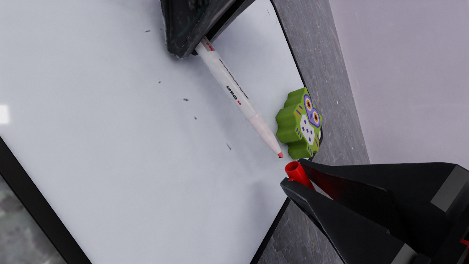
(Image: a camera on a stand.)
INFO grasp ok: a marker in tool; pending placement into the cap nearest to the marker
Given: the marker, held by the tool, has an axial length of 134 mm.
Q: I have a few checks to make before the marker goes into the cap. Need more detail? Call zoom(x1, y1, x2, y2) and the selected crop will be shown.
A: zoom(230, 90, 330, 190)
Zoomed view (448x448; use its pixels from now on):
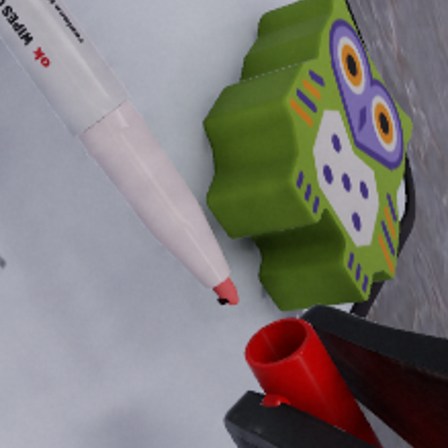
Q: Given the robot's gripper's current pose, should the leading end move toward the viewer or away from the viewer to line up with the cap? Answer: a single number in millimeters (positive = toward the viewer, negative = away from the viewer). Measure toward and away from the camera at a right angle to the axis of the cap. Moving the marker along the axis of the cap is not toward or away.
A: +1.4
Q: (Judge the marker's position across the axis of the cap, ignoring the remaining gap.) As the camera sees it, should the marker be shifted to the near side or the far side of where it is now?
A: the near side
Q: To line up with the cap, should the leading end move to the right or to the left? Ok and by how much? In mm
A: 2.4 mm right
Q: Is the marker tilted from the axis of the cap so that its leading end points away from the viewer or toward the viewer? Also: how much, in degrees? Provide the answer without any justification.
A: 16° toward
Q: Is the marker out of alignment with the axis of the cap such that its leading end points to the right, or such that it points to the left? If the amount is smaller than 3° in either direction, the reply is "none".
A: Right
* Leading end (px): (235, 304)
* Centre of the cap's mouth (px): (277, 341)
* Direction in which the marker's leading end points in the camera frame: [0.59, 0.81, 0.04]
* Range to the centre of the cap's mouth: 14.5 cm
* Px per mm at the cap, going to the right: 7.1
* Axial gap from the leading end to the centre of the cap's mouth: 7.8 mm
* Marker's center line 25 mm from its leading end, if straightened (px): (150, 164)
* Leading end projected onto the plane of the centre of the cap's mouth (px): (259, 345)
